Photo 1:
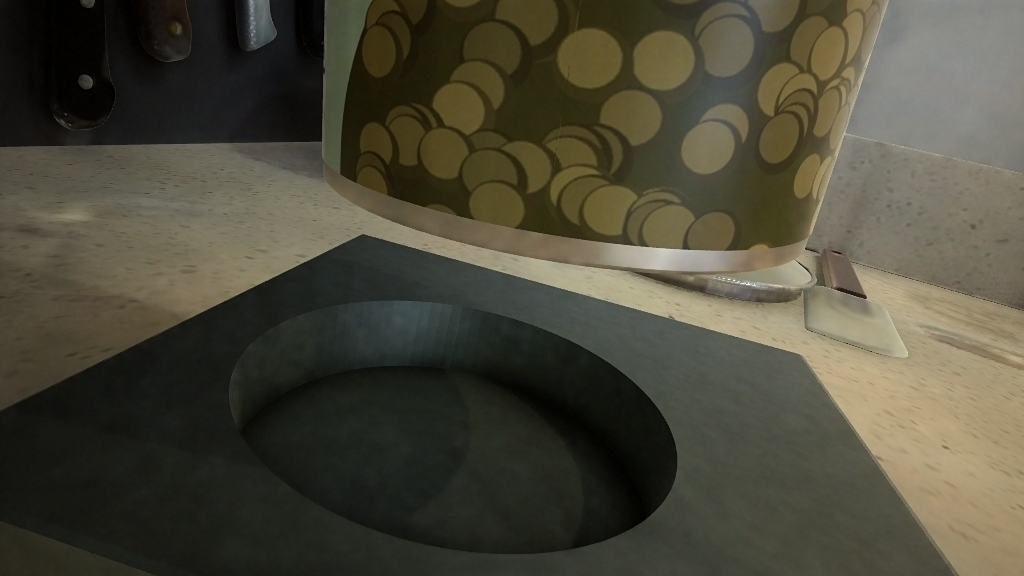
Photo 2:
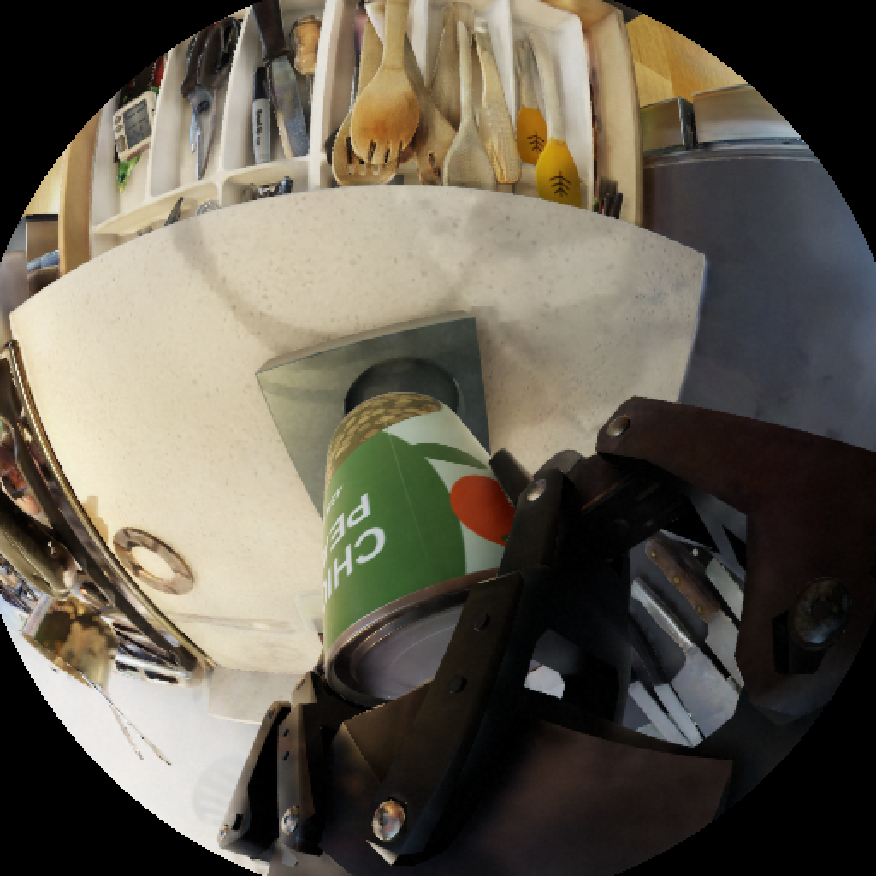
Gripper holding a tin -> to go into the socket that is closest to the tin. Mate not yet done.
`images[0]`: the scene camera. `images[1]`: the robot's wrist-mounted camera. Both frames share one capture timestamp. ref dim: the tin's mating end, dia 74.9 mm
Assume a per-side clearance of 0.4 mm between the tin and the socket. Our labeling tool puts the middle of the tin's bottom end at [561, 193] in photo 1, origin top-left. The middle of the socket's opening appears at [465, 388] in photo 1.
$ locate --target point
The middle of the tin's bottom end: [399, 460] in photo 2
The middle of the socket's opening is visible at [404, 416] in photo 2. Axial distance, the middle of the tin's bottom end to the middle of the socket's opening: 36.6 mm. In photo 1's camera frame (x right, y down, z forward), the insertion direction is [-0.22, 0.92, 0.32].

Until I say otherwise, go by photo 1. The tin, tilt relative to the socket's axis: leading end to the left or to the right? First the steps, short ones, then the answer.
Leading end at [561, 193]
20 mm back along its center line: [582, 64]
If it were straight, that would be at [593, 66]
The difference has a component of 11.1 px to the left
At about 6.56 px/mm, that's 11.1 / 6.56 = 1.7 mm
Its rear end leans asin(1.7 / 20) = 5° that way, so its leading end points to the right
So: Right
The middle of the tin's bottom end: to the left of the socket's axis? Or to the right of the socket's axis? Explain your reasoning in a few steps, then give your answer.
Leading end at [561, 193], socket at [465, 388]
Gap along the axis ≈ 36.6 mm
Pushed straight in, it lands at [511, 386]
Its miss has a component of 44.6 px to the right
Scale that way ≈ 5.54 px/mm
Offset = 44.6 / 5.54 = 8.1 mm
So: Right
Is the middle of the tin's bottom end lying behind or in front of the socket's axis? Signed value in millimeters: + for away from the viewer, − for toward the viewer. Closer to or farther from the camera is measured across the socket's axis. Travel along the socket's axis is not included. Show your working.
Photo 1: leading end at [561, 193], socket at [465, 388]
Photo 2: leading end at [399, 460], socket at [404, 416]
Let g be the gap along the axis, d the offset away from photo 1's camera, and s the offset to the right in photo 1
s ≈ 8.0 mm
In photo 1 it looks 34.0 mm out along the axis: 0.87 g + 0.49 d - 0.02 s = 34.0
In photo 2 it looks 21.3 mm out along the axis: 0.45 g + 0.89 d + 0.11 s = 21.3
Solving: g = 36.8 mm, d = 4.3 mm
So: +4.3
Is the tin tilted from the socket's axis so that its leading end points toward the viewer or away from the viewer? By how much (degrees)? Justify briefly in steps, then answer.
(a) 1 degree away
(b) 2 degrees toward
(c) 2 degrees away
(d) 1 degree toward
If it were straight, the tin would be seen about 81° from end-on
It's seen about 79° from end-on
Its rear end leans 81 - 79 = 2° toward the viewer, so its leading end points away from the viewer
So: c
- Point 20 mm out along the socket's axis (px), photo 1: [489, 283]
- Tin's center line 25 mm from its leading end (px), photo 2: [408, 486]
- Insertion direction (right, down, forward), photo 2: [-0.19, -0.49, 0.85]
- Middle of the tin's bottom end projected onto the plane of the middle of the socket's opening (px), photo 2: [394, 427]
